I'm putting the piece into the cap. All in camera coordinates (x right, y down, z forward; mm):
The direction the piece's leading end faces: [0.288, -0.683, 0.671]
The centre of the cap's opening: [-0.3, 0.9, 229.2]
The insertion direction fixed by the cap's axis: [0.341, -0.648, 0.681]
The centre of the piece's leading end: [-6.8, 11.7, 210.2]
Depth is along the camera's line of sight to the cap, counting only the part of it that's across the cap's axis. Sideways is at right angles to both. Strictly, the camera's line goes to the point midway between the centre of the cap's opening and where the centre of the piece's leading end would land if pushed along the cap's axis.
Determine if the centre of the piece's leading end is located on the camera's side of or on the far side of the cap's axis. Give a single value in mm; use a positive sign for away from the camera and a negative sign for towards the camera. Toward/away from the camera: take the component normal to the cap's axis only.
-5.4

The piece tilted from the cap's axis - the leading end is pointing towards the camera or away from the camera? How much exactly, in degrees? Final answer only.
1° towards

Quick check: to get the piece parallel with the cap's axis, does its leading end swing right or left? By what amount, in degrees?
4° right
